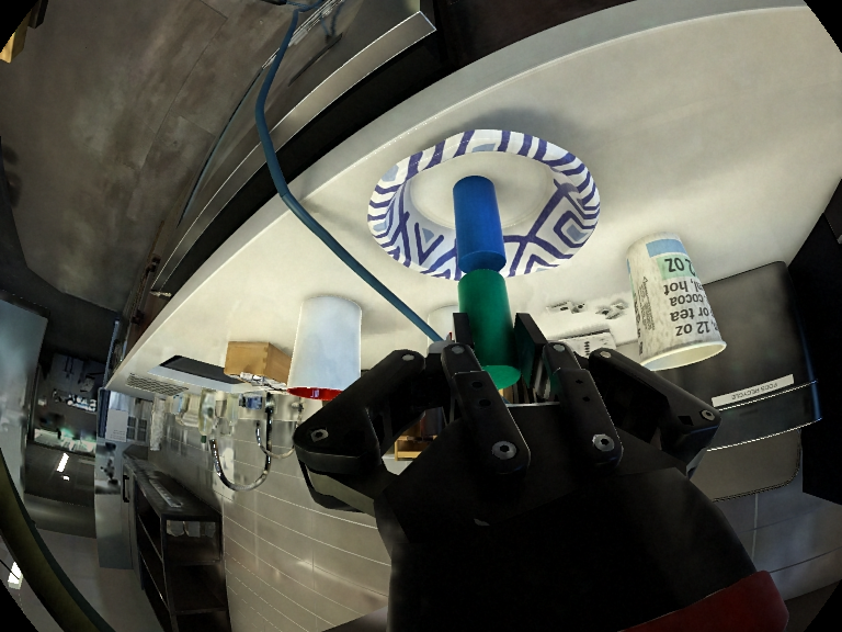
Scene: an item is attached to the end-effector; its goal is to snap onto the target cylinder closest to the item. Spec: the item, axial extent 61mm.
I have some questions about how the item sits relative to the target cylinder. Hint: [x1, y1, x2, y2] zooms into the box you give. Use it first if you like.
[380, 240, 580, 440]
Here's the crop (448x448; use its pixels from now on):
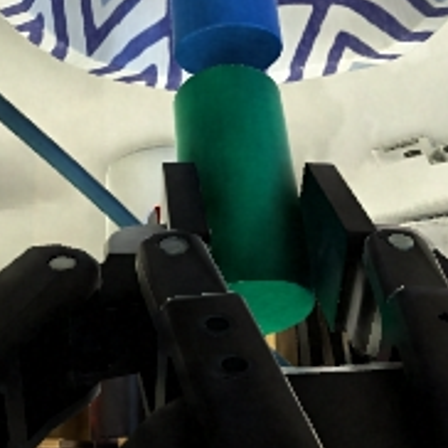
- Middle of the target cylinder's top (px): x=228, y=55
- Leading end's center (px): x=226, y=100
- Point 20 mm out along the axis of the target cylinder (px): x=234, y=123
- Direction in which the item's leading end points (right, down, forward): [0.02, -0.80, 0.60]
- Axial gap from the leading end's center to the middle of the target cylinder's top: 12.5 mm
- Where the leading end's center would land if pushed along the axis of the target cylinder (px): x=223, y=59
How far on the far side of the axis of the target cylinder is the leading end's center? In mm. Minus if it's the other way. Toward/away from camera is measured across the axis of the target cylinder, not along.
1.8
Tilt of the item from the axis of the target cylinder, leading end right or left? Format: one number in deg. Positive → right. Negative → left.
-2
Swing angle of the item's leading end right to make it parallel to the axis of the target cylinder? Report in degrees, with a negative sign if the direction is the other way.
2
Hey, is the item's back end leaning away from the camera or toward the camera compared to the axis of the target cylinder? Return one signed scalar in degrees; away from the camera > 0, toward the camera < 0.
-15
